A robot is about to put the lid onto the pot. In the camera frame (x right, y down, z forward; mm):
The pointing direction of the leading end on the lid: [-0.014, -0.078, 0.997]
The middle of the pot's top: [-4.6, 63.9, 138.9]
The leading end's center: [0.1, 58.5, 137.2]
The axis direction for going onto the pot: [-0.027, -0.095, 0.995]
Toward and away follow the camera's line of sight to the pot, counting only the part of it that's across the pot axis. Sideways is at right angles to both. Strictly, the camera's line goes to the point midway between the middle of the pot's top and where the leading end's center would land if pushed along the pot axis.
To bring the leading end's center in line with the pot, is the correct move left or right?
left
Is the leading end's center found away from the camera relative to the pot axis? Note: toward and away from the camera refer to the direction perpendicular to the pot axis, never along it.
no
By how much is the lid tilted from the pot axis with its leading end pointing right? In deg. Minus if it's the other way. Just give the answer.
0.7
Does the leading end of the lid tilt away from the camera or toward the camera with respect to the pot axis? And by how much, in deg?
away, 1.0°
